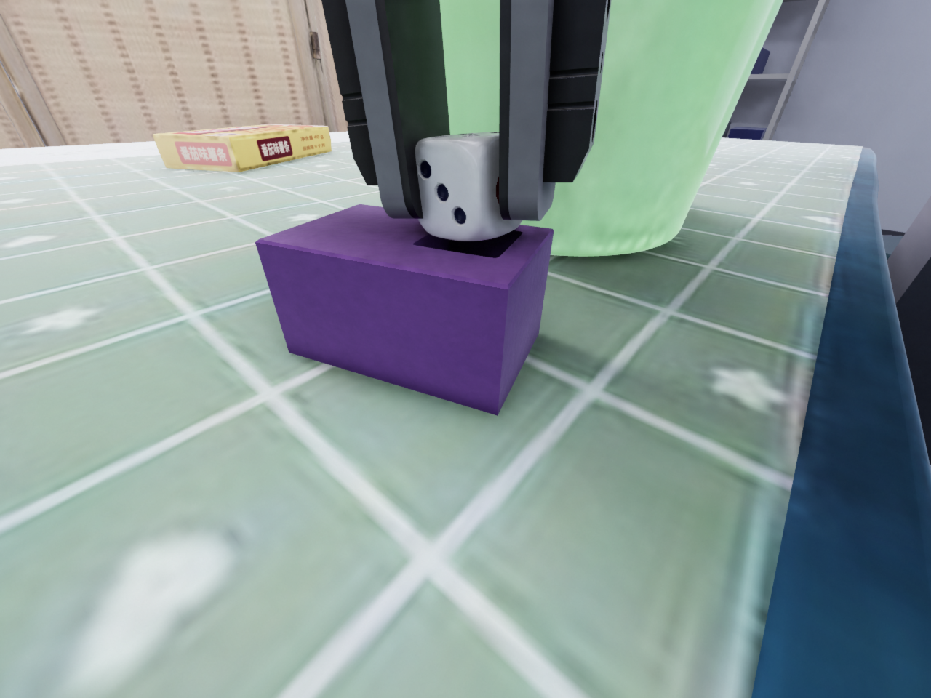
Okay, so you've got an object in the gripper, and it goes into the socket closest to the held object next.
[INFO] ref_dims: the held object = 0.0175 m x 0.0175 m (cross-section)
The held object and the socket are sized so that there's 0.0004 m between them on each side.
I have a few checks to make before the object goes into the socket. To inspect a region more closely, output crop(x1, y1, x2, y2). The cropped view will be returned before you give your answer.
crop(370, 100, 580, 310)
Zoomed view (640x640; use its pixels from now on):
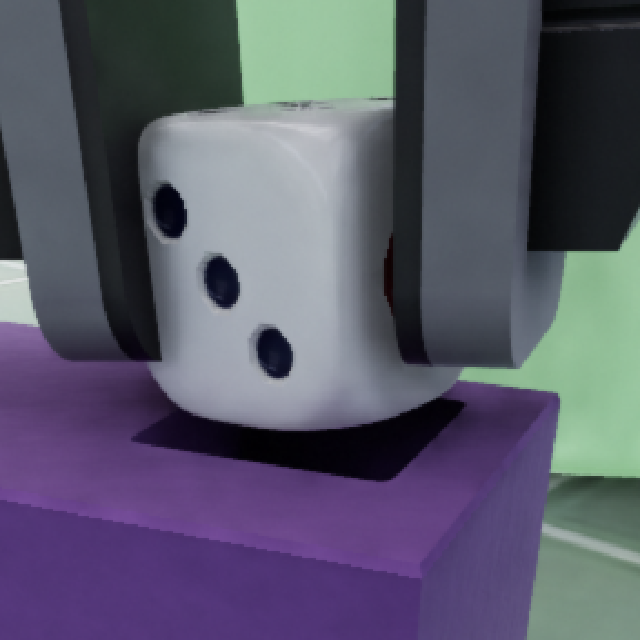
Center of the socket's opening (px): [306, 420]
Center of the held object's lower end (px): [315, 396]
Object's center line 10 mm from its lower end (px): [307, 239]
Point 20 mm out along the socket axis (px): [313, 82]
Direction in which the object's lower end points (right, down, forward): [0.06, 0.85, 0.53]
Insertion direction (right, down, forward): [-0.01, 0.83, 0.56]
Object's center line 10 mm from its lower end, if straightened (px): [319, 239]
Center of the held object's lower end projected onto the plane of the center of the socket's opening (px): [315, 414]

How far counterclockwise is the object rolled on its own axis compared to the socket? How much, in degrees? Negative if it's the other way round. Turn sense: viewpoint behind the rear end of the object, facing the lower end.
-16

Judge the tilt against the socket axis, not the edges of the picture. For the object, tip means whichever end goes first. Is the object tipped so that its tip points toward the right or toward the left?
Its tip points toward the right.

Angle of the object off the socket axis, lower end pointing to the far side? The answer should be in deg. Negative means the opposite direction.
-2

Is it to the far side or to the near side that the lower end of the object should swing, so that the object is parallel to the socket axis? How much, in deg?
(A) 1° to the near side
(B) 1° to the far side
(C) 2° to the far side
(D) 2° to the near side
C

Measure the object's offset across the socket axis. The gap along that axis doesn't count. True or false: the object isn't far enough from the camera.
False

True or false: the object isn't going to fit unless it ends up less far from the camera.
True

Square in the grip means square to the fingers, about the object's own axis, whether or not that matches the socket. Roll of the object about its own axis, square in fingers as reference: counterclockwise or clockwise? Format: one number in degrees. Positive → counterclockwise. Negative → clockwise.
-20
